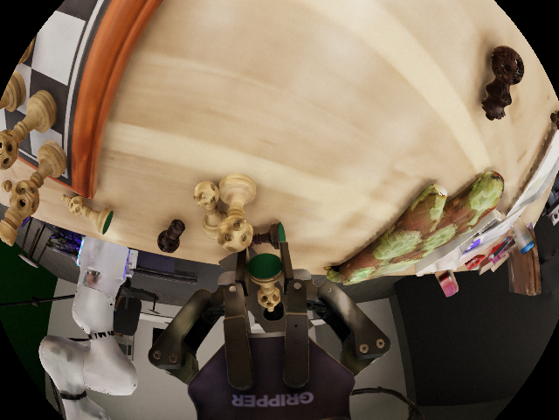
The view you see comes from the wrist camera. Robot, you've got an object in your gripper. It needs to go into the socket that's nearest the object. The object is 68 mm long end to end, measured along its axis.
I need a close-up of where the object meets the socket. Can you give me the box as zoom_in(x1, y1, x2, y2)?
zoom_in(210, 240, 310, 340)
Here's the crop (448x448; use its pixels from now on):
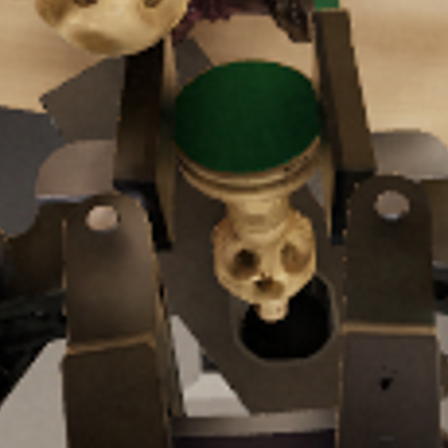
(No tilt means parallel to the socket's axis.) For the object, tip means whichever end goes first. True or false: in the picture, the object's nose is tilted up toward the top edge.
False
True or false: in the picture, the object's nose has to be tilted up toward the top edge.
True
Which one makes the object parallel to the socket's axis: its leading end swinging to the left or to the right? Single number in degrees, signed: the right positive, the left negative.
-3
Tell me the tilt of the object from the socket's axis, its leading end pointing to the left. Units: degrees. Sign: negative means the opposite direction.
-3
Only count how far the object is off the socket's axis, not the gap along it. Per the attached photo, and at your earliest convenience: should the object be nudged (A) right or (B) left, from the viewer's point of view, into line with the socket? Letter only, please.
A
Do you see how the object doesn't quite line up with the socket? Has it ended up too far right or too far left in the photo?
It's ended up too far left.
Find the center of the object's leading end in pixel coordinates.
(272, 311)
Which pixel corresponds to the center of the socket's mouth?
(283, 313)
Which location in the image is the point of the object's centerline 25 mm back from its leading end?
(263, 251)
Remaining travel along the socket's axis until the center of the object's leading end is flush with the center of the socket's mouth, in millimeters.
Unclear when looking along the axis: roughly 0 to 7 mm. A look from the side would help.
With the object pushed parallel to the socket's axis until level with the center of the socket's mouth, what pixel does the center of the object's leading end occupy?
(272, 313)
